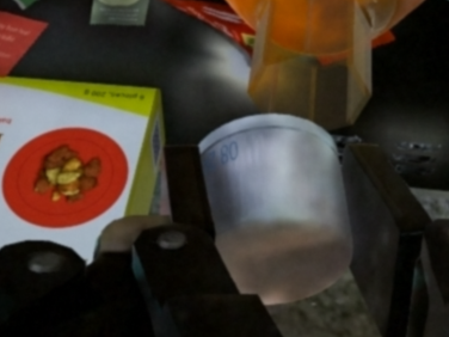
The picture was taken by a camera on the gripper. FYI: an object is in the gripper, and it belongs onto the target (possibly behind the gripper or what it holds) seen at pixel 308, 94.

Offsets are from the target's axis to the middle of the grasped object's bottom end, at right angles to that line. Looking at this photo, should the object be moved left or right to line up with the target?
It should be moved right.
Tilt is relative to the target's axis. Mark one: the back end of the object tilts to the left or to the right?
right
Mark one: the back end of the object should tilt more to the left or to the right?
left
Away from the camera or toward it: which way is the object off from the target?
away
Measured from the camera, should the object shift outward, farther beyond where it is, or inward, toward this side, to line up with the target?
Inward
